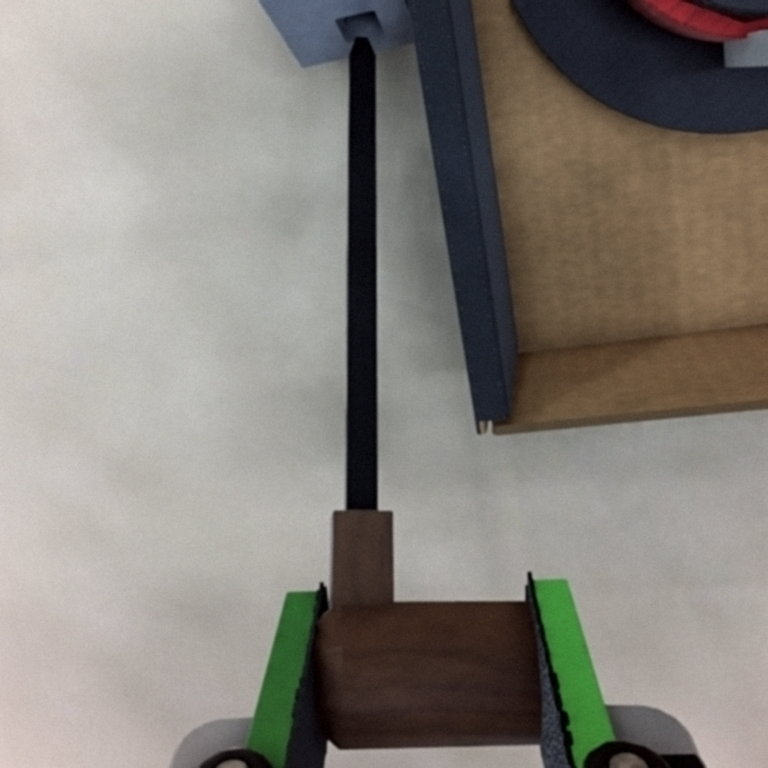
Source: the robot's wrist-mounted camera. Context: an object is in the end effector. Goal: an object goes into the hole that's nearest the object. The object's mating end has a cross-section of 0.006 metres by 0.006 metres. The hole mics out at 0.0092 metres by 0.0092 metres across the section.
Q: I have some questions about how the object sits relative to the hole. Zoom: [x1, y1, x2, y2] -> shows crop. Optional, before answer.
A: [260, 0, 450, 190]
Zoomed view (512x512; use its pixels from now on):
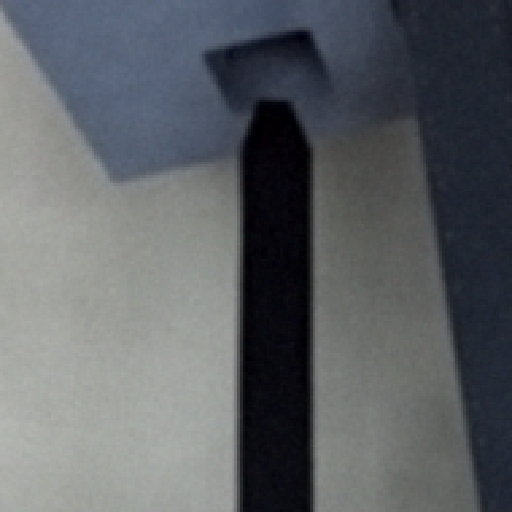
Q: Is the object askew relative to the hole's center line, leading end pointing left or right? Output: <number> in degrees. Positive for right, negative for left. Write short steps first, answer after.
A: Leading end at (273, 108)
30 mm back along its center line: (272, 425)
If it were straight, that would be at (298, 442)
The difference has a component of 24.3 px left
At about 12.45 px/mm, that's 24.3 / 12.45 = 2.0 mm
Its tail end leans asin(2.0 / 30) = 4° that way, so its leading end points right
Final answer: 4
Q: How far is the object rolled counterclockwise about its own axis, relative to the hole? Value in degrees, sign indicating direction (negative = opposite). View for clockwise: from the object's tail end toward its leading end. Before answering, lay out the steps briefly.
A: Across its leading end, its midline runs from (251, 107) to (294, 110)
Matched to the hole, that would run from (252, 112) to (293, 104)
So it's rolled about 21° clockwise
Final answer: -21
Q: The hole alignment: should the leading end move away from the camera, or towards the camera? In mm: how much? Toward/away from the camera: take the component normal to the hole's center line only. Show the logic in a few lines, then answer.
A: Leading end at (273, 108), hole at (269, 73)
Gap along the axis ≈ 1.6 mm
Pushed straight in, it lands at (271, 90)
Its miss has a component of 18.0 px away from the camera
Scale that way ≈ 7.44 px/mm
Offset = 18.0 / 7.44 = 2.4 mm
Final answer: Towards, 2.4 mm
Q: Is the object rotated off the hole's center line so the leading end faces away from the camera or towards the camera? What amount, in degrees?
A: Away, 6°
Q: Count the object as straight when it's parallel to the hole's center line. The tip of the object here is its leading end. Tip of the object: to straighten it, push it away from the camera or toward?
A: Toward
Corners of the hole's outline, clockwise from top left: (199, 52), (309, 26), (337, 93), (232, 116)
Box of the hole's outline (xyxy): [199, 26, 337, 116]
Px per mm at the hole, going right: 12.1
